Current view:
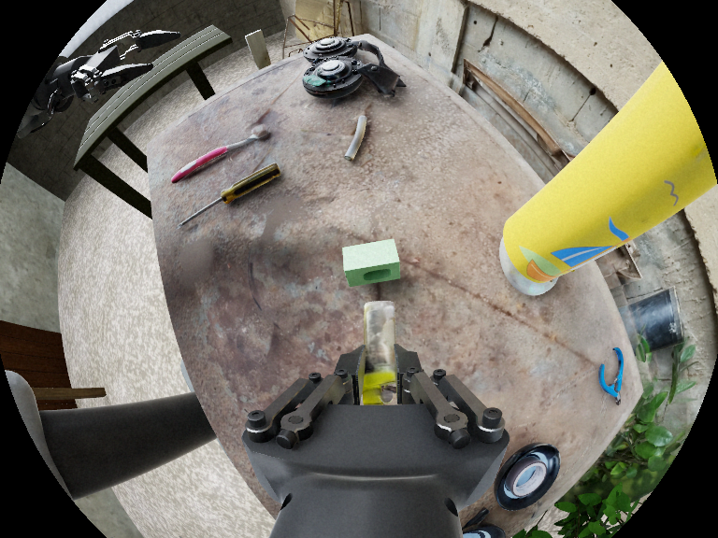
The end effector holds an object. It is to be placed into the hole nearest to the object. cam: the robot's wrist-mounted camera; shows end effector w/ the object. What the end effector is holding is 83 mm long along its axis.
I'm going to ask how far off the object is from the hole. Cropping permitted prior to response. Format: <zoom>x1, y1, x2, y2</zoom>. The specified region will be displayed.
<zoom>320, 210, 510, 400</zoom>
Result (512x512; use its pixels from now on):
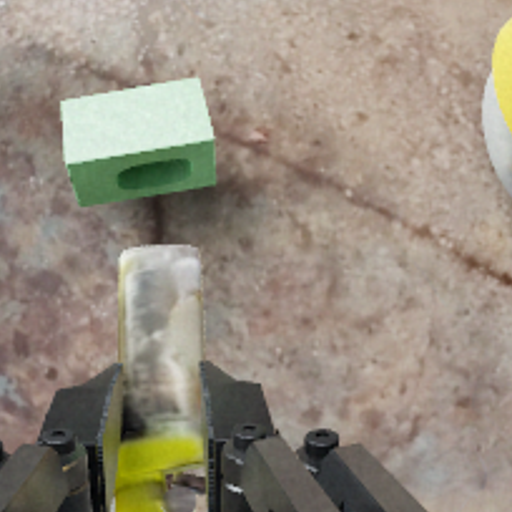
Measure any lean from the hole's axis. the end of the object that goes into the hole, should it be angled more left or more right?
left
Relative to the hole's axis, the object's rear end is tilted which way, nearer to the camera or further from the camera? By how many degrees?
5° nearer
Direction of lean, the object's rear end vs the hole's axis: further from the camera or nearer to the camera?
nearer
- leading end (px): [159, 254]
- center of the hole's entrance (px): [154, 174]
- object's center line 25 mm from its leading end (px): [161, 325]
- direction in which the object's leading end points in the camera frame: [0.02, -0.71, 0.70]
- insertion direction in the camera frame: [-0.08, -0.76, 0.65]
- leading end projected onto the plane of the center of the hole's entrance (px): [147, 176]
